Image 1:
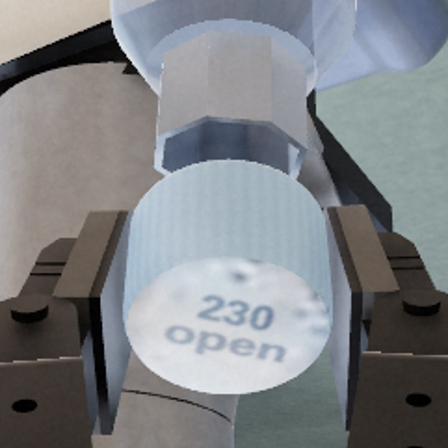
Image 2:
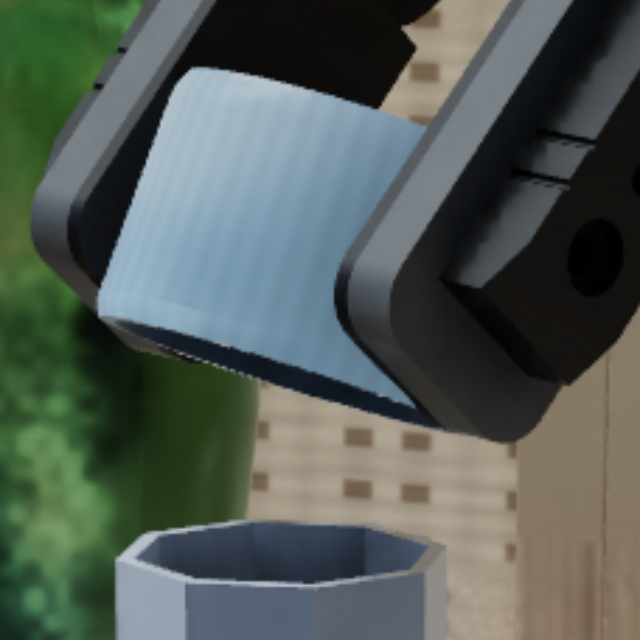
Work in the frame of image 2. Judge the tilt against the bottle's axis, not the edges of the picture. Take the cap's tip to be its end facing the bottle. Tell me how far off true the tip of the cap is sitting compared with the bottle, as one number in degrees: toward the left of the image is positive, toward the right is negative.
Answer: 18°
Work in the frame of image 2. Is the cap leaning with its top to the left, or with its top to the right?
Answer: Top to the right
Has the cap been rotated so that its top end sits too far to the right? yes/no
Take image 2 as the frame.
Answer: yes
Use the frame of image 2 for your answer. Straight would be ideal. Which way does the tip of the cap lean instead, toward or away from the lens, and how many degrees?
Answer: Toward the lens, 14°
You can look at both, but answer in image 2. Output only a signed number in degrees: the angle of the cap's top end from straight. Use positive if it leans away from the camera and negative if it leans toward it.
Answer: 14
